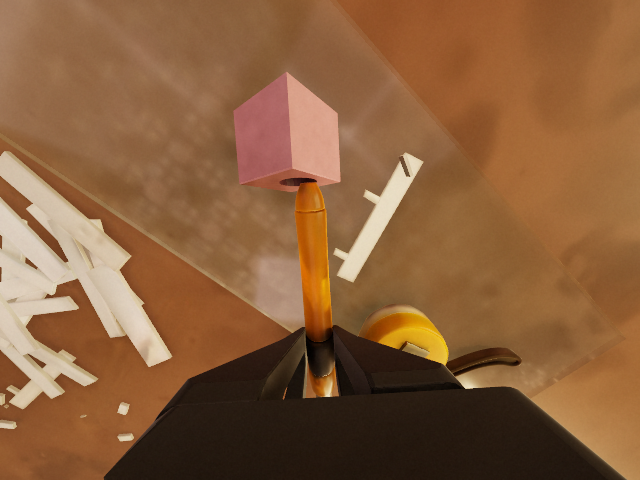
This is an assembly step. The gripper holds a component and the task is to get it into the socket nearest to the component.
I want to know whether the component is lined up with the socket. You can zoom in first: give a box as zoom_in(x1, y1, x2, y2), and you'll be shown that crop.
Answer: zoom_in(210, 100, 400, 290)
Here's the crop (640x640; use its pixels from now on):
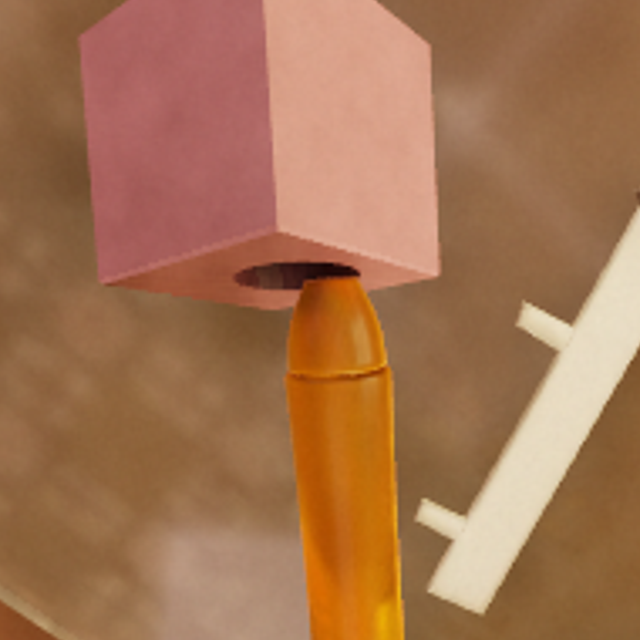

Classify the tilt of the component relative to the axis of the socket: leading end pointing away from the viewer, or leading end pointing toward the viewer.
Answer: Toward

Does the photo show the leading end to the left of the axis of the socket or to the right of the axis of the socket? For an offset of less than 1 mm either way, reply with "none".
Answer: Right

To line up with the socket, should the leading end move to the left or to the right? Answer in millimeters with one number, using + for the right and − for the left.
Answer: -4

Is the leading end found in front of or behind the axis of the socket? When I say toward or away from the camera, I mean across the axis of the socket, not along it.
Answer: In front

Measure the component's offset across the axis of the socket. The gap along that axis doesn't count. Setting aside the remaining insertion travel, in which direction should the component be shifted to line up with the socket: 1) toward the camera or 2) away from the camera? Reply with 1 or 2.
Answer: 2

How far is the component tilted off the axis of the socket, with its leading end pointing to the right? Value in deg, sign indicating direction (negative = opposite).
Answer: -1

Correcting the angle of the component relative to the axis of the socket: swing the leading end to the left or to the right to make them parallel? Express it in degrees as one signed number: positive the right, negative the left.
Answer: 1
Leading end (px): (331, 278)
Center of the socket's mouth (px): (297, 277)
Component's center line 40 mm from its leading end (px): (352, 570)
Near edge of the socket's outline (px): (294, 261)
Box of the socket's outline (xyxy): [233, 261, 360, 290]
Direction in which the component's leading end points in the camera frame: [-0.06, -0.95, -0.32]
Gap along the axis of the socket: 2 mm
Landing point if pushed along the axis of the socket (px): (330, 266)
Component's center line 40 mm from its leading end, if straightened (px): (349, 597)
